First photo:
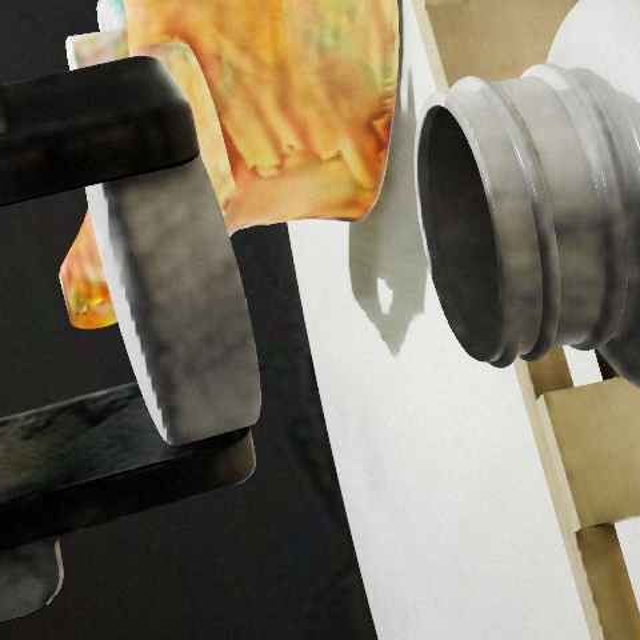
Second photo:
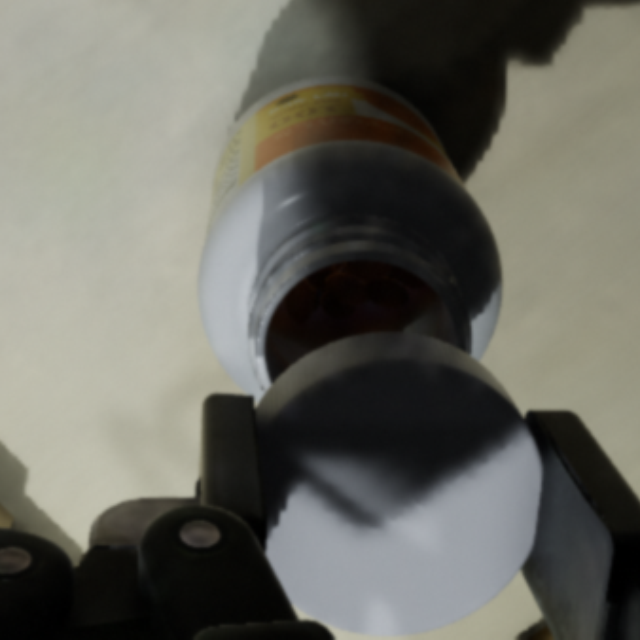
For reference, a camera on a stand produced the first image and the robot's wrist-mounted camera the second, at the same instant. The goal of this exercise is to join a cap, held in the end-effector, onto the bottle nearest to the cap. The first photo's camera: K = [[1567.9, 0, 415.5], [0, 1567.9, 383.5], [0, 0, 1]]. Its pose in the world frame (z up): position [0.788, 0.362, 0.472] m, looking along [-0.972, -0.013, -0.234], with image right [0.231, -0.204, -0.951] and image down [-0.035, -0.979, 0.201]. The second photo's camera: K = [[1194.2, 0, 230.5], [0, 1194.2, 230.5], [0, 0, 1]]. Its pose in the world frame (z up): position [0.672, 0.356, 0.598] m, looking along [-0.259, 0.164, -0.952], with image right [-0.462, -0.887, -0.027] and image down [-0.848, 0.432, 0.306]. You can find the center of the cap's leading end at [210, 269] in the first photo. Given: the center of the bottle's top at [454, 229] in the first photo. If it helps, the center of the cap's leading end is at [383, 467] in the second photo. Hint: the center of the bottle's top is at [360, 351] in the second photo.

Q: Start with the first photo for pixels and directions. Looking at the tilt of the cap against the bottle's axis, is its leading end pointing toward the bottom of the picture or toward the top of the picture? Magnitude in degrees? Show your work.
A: Leading end at [210, 269]
10 mm back along its center line: [132, 289]
If it were straight, that would be at [131, 284]
The difference has a component of 5.5 px toward the bottom of the picture
At about 8.08 px/mm, that's 5.5 / 8.08 = 0.7 mm
Its tail end leans asin(0.7 / 10) = 4° that way, so its leading end points toward the top of the picture
Answer: up, 4 degrees
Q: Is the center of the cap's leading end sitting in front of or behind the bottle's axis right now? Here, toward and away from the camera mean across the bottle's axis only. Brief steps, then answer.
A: The first photo: leading end at [210, 269], bottle at [454, 229]
The second photo: leading end at [383, 467], bottle at [360, 351]
Let g be the gap along the axis, d the offset away from the first photo's camera, and s the offset downward in the first photo
s ≈ -0.8 mm
In the first photo it looks 31.2 mm out along the axis: 0.96 g + 0.28 d = 31.2
In the second photo it looks 16.5 mm out along the axis: 0.41 g + 0.9 d - 0.17 s = 16.5
Solving: g = 31.4 mm, d = 3.9 mm
Answer: behind
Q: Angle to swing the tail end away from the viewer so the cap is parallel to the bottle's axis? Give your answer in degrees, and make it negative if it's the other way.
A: +2
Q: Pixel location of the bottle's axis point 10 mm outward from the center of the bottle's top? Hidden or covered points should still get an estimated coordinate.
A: [380, 243]
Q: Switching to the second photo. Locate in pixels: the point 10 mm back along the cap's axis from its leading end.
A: [394, 500]
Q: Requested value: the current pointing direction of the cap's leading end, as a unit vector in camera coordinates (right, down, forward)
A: [-0.02, -0.25, 0.97]
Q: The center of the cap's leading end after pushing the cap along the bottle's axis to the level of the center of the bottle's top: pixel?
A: [365, 374]
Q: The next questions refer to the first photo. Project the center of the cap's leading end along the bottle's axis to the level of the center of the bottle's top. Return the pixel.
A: [445, 225]
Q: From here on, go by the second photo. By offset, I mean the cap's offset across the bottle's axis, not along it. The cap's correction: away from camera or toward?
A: Toward the camera.
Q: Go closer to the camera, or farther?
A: Closer.
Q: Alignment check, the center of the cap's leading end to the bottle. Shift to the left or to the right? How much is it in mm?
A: 0.0 mm
